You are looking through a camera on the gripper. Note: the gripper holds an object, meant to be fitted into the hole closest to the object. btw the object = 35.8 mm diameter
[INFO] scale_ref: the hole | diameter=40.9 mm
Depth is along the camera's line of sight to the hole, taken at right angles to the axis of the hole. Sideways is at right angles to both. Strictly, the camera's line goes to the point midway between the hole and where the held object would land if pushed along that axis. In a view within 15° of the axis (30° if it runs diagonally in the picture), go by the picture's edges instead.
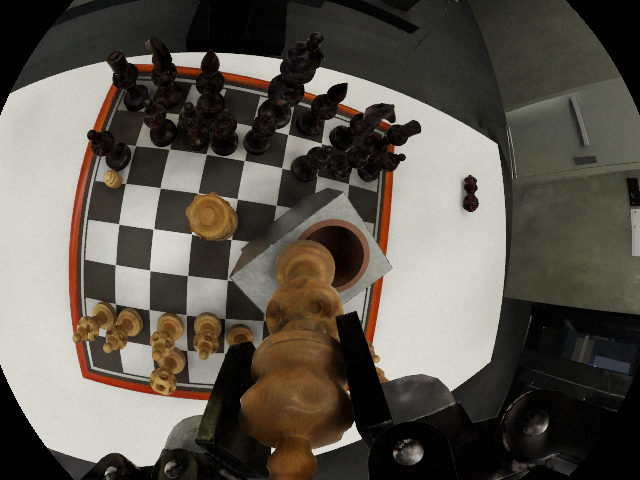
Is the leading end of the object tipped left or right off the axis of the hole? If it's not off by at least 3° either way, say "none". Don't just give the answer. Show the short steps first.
Leading end at (304, 267)
50 mm back along its center line: (305, 313)
If it were straight, that would be at (315, 312)
The difference has a component of 9.6 px left
At about 2.44 px/mm, that's 9.6 / 2.44 = 3.9 mm
Its tail end leans asin(3.9 / 50) = 4° that way, so its leading end points right
So: Right
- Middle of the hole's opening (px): (332, 258)
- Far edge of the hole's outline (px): (342, 285)
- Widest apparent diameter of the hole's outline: 66 px
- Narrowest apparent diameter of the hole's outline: 61 px
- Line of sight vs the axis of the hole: 22°
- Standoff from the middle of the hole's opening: 2.5 mm
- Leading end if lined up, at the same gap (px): (333, 259)
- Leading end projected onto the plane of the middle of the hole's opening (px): (304, 266)
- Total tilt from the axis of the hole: 5°
